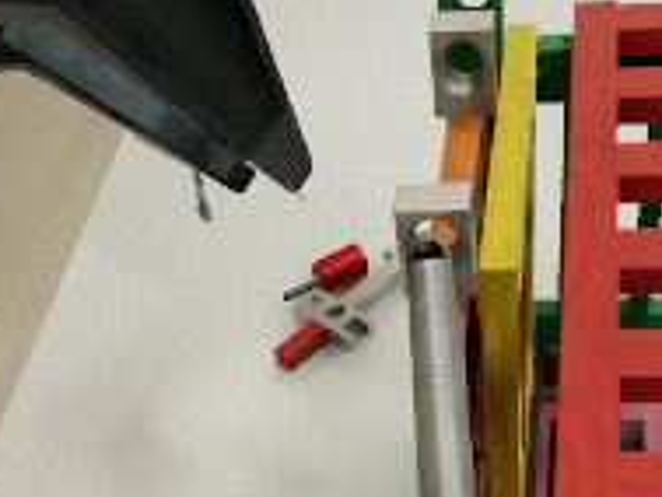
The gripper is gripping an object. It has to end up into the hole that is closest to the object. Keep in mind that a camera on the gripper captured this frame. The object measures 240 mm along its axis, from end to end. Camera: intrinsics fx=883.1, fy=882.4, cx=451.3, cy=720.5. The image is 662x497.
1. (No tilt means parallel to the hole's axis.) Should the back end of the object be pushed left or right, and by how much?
Left, 7°

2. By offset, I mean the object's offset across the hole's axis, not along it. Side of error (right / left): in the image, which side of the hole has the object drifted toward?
Left

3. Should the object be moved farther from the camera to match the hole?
Yes

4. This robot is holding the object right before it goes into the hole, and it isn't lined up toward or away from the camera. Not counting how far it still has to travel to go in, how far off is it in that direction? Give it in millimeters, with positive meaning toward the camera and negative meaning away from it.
+3 mm

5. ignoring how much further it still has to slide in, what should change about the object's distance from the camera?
make it farther

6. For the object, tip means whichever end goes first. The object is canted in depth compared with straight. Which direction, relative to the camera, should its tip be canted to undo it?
Toward the camera
